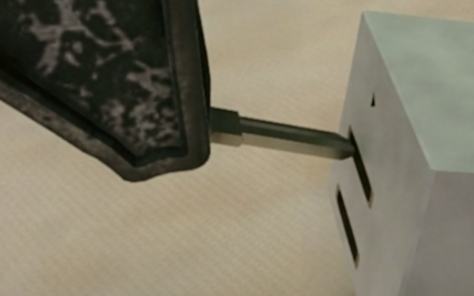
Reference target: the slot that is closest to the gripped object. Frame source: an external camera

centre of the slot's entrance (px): (359, 165)
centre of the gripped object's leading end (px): (352, 148)
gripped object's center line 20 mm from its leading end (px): (227, 127)
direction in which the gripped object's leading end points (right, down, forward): [0.92, 0.14, 0.37]
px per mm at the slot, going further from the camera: 1.6
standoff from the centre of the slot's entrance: 1.0 mm
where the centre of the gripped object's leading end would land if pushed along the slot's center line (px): (358, 148)
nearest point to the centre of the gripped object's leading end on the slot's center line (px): (353, 164)
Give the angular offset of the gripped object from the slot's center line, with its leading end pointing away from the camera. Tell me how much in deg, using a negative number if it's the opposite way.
3
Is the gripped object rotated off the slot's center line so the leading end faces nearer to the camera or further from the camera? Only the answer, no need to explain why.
further
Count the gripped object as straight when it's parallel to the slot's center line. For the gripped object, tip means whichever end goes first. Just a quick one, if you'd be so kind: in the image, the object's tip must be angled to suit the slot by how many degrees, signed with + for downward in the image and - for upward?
-5°
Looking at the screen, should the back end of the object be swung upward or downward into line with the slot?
downward
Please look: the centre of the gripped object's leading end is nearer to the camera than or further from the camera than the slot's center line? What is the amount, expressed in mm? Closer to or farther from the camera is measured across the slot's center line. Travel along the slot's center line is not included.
further, 1.5 mm
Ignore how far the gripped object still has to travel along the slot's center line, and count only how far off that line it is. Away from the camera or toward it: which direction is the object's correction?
Toward the camera.
